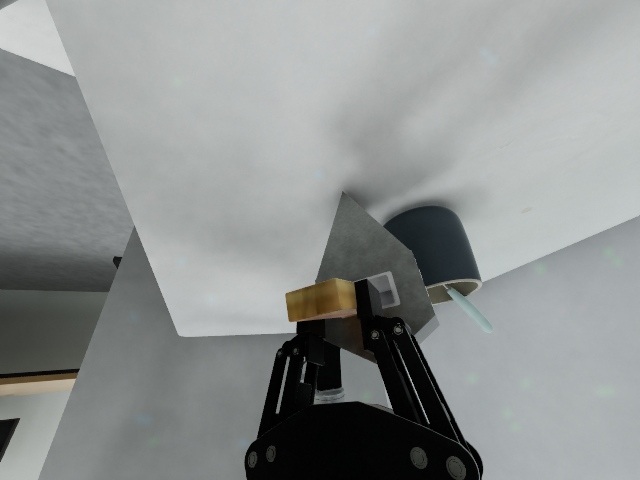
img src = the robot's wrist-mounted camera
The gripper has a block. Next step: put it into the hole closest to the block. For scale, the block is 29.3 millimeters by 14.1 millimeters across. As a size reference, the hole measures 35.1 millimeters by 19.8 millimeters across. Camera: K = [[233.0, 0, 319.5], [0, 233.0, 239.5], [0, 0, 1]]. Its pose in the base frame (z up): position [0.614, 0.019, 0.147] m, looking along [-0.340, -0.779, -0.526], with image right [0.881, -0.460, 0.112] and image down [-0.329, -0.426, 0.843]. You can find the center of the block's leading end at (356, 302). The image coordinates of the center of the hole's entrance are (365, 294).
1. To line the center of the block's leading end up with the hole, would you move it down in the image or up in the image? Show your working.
Leading end at (356, 302), hole at (365, 294)
Gap along the axis ≈ 3.4 mm
Pushed straight in, it lands at (358, 303)
Its miss has a component of 7.6 px down in the image
Scale that way ≈ 1.46 px/mm
Offset = 7.6 / 1.46 = 5.2 mm
Answer: Up
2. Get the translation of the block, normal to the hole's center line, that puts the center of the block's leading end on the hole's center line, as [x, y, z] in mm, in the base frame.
[6.3, 0.0, -4.4]
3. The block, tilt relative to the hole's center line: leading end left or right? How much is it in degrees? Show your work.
Leading end at (356, 302)
50 mm back along its center line: (320, 300)
If it were straight, that would be at (323, 280)
The difference has a component of 4.0 px left
At about 1.8 px/mm, that's 4.0 / 1.8 = 2.2 mm
Its tail end leans asin(2.2 / 50) = 3° that way, so its leading end points right
Answer: Right, 3°
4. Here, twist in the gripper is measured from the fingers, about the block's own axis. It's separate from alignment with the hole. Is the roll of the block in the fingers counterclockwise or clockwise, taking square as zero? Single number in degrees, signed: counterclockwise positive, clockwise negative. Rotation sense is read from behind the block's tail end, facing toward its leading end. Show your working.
Across its leading end, its midline runs from (354, 291) to (359, 312)
Square in the fingers, that would run from (354, 291) to (359, 312)
So it's rolled about 0°
Answer: 0
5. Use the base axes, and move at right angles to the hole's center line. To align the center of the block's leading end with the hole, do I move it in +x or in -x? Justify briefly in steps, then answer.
Move right ≈ 5.7 mm, along [0.99, 0.00, 0.13]
Move down in the image ≈ -5.2 mm, along [-0.13, 0.00, 0.99]
x: 5.7 × 0.99 + -5.2 × -0.13 = 6.3 mm
Answer: +x
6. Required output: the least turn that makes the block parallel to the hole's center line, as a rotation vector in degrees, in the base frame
[-11, 0, -4]
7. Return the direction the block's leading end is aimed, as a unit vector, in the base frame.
[0.07, -0.98, -0.19]
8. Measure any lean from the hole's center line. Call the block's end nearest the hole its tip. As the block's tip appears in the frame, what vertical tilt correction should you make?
Tip tilted down
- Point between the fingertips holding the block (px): (338, 297)
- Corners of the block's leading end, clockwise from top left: (335, 297), (374, 286), (380, 308), (339, 317)
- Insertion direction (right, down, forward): [0.46, 0.43, 0.78]
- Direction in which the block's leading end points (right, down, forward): [0.49, 0.24, 0.84]
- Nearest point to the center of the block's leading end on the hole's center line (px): (364, 293)
